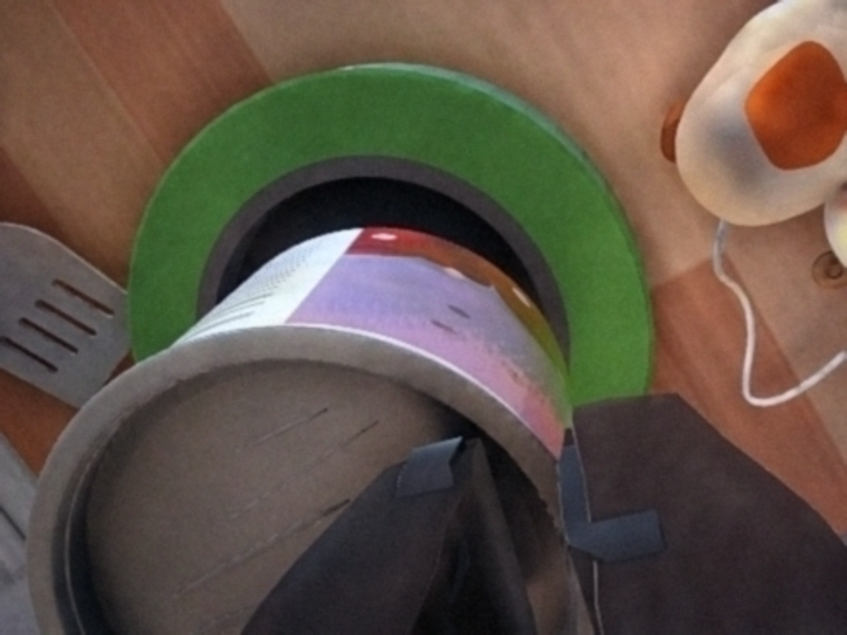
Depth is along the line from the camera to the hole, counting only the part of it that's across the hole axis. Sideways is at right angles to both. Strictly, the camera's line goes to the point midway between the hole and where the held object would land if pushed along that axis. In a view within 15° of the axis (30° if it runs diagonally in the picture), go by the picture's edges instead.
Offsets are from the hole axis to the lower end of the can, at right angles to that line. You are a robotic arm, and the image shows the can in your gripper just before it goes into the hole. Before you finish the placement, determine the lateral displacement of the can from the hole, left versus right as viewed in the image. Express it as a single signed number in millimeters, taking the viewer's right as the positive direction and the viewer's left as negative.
+6.9 mm
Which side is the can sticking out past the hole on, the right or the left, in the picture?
right
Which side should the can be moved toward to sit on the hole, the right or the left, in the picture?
left
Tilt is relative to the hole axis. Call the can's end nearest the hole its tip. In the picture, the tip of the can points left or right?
left
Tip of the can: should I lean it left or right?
Right.
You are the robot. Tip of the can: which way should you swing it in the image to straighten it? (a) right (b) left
a
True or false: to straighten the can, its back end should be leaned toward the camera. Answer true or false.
false
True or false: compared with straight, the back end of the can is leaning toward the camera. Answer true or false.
true
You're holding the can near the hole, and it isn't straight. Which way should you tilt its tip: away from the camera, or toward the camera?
toward
